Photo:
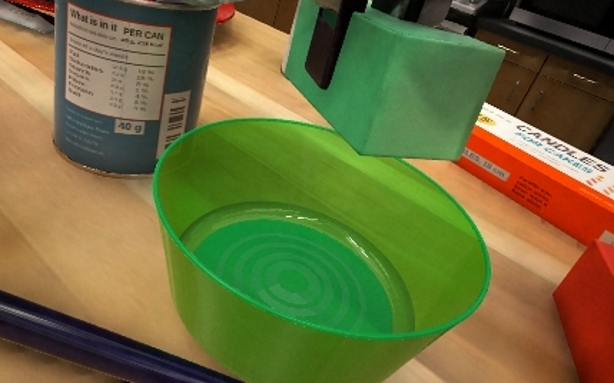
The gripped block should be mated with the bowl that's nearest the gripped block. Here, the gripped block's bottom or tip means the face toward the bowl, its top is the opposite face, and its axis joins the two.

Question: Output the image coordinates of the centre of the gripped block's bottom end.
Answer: [358, 113]
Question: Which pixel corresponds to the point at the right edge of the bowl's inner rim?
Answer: [486, 256]
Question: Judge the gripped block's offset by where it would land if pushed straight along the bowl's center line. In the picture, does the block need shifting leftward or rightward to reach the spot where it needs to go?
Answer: It needs shifting leftward.
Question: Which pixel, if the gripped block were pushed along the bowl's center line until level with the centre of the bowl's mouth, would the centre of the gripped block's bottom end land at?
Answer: [339, 167]
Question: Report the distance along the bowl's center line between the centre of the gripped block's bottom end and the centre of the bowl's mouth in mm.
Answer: 25.0 mm
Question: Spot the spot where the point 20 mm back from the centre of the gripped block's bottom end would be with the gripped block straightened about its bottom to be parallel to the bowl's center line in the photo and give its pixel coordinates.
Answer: [377, 63]
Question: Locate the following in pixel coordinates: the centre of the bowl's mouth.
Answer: [323, 196]
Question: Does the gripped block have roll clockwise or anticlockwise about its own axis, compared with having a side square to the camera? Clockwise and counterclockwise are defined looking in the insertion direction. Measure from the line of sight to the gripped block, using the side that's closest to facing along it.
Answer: anticlockwise
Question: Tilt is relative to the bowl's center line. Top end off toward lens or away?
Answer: away
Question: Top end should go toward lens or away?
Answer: toward
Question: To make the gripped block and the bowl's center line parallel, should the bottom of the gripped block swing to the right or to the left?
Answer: left
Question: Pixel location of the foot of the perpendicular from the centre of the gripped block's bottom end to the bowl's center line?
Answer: [344, 136]
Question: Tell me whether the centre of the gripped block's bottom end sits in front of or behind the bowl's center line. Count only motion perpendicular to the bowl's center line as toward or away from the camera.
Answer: behind
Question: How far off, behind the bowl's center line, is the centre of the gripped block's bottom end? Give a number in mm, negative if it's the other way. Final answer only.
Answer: +24.7
